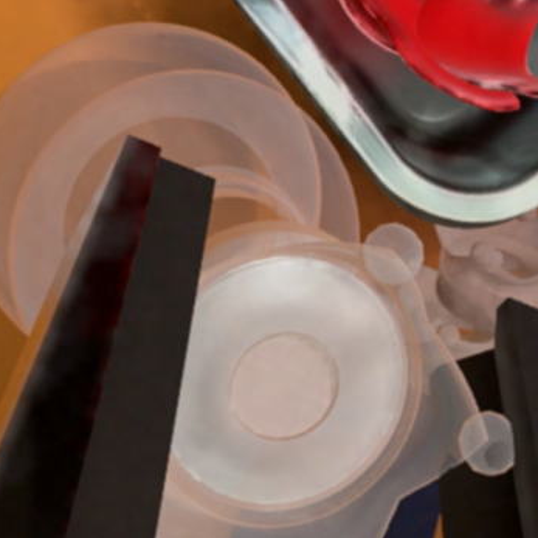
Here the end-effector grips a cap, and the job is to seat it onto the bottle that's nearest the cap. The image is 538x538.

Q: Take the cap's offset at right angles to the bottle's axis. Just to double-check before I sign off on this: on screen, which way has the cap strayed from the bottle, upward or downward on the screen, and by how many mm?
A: Downward, 2.0 mm
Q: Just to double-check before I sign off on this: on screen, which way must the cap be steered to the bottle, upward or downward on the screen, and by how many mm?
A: Upward, 2.0 mm
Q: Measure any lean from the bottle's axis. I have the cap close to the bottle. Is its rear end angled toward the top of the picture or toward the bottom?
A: Bottom
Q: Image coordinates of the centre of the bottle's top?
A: [225, 286]
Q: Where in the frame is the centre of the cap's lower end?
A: [266, 346]
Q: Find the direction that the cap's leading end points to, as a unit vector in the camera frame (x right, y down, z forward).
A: [-0.22, -0.06, 0.97]
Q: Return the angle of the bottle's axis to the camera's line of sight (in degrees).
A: 19
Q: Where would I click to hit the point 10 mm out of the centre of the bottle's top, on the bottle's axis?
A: [237, 301]
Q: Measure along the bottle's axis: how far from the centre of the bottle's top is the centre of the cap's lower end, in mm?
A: 28.6 mm
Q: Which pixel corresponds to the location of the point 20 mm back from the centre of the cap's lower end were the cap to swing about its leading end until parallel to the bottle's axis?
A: [305, 395]
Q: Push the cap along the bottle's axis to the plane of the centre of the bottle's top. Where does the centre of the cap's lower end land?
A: [226, 297]
